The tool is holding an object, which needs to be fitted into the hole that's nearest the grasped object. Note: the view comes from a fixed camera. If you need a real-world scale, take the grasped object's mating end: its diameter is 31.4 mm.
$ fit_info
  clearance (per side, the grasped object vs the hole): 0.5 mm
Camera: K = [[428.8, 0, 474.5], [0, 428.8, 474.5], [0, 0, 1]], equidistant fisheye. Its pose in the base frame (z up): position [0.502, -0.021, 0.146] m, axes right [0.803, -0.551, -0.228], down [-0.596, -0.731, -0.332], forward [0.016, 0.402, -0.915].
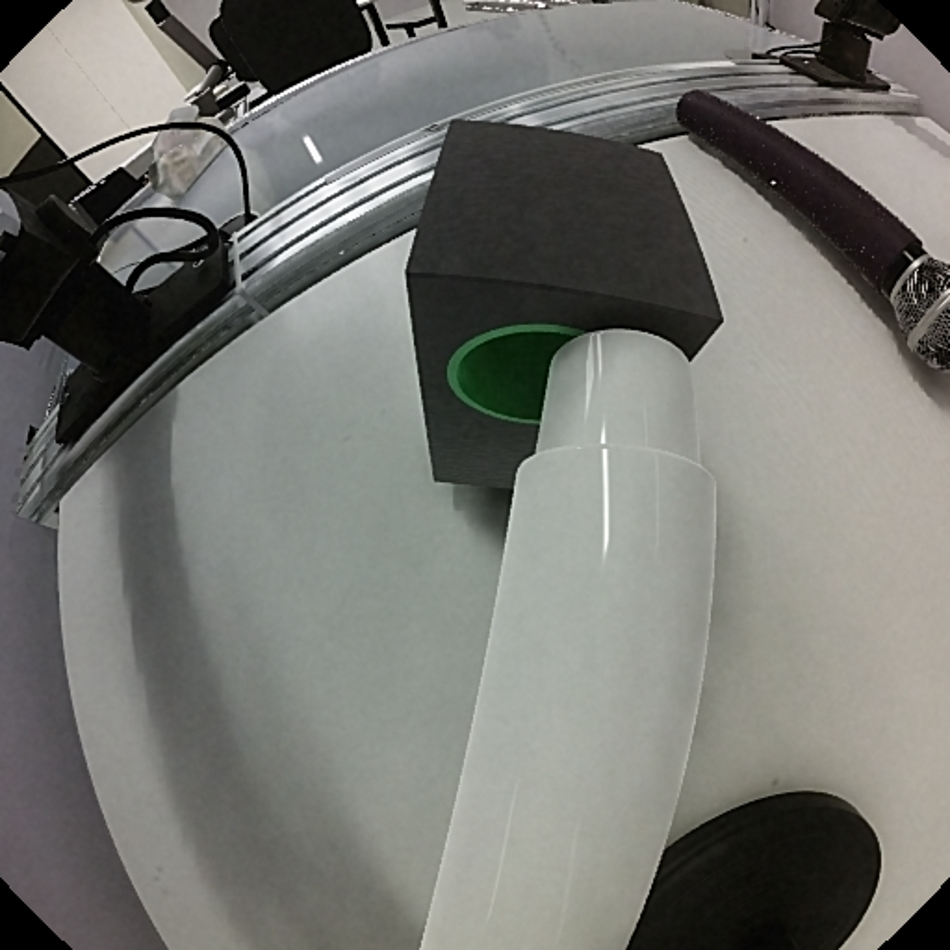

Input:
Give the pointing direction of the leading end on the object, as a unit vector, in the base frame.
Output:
[0.70, 0.71, 0.00]
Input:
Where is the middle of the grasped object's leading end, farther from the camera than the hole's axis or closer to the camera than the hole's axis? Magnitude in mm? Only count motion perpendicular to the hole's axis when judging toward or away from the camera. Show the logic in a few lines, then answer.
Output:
Leading end at [621, 370], hole at [540, 383]
Gap along the axis ≈ 1.9 mm
Pushed straight in, it lands at [620, 361]
Its miss has a component of 20.3 px closer to the camera
Scale that way ≈ 2.93 px/mm
Offset = 20.3 / 2.93 = 6.9 mm
Answer: Closer, 6.9 mm
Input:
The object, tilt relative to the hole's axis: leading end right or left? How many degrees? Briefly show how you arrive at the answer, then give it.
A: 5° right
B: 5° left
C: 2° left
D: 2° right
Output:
Leading end at [621, 370]
50 mm back along its center line: [592, 675]
If it were straight, that would be at [623, 677]
The difference has a component of 30.5 px left
At about 6.83 px/mm, that's 30.5 / 6.83 = 4.5 mm
Its back end leans asin(4.5 / 50) = 5° that way, so its leading end points right
Answer: A
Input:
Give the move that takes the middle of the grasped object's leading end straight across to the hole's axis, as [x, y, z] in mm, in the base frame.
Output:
[-11.6, 9.6, -6.9]
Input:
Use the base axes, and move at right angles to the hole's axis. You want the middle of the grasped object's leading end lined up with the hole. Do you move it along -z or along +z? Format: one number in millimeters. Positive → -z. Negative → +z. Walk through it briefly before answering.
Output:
Move right ≈ -15.1 mm, along [0.77, -0.64, 0.00]
Move farther from the camera ≈ 6.9 mm, along [0.00, 0.00, -1.00]
z: -15.1 × 0.0 + 6.9 × -1.0 = -6.9 mm
Answer: 6.9
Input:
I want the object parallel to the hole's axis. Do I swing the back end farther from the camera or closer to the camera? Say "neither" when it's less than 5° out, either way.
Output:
neither
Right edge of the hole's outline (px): [624, 382]
